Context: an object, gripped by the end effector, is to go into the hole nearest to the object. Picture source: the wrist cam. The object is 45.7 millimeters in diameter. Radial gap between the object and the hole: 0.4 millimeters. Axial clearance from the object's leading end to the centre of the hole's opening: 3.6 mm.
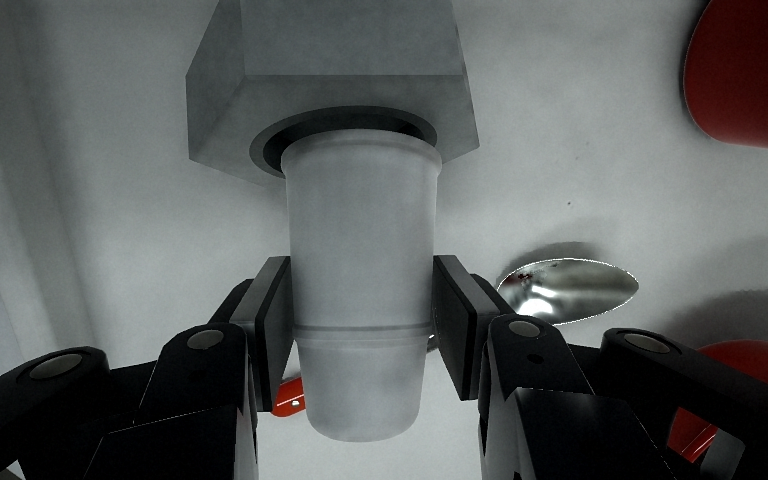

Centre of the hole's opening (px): [346, 154]
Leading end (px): [362, 164]
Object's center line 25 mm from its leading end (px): [362, 249]
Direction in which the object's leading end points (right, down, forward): [-0.01, -0.99, 0.16]
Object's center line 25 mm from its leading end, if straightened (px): [372, 248]
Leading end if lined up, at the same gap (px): [347, 165]
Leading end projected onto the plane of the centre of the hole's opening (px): [360, 152]

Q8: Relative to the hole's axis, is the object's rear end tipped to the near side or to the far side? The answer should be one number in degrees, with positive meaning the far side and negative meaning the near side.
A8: 0

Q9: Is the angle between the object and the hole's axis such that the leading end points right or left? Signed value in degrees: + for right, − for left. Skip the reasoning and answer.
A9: 6
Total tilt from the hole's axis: 6°
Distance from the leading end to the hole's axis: 4.4 mm
